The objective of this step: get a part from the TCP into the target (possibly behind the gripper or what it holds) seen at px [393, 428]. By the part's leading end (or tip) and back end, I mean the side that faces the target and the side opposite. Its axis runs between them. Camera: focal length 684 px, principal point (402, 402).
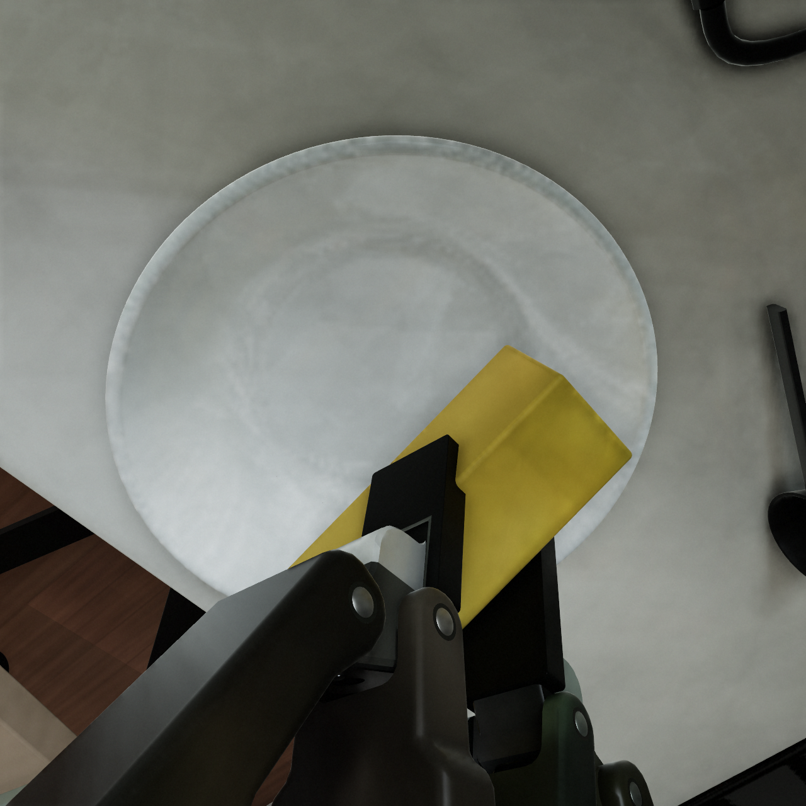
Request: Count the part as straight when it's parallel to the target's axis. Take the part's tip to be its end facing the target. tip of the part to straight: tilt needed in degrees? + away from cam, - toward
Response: -6°
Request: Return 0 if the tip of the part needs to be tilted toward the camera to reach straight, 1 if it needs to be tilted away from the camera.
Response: 0
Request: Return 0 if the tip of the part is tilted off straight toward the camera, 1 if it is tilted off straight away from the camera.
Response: 1
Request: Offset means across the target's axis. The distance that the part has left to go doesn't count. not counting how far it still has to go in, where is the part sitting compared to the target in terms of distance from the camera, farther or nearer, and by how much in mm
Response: farther, 15 mm
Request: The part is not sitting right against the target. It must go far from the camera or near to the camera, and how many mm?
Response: Near to the camera, by 15 mm.
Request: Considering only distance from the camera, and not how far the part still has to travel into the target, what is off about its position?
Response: It is too far from the camera
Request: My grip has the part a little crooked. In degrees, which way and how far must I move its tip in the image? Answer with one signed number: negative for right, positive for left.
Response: -14°
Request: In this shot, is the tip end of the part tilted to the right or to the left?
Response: It's tilted to the left.
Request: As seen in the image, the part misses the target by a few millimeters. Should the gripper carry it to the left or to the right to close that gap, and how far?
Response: To the left, 3 mm
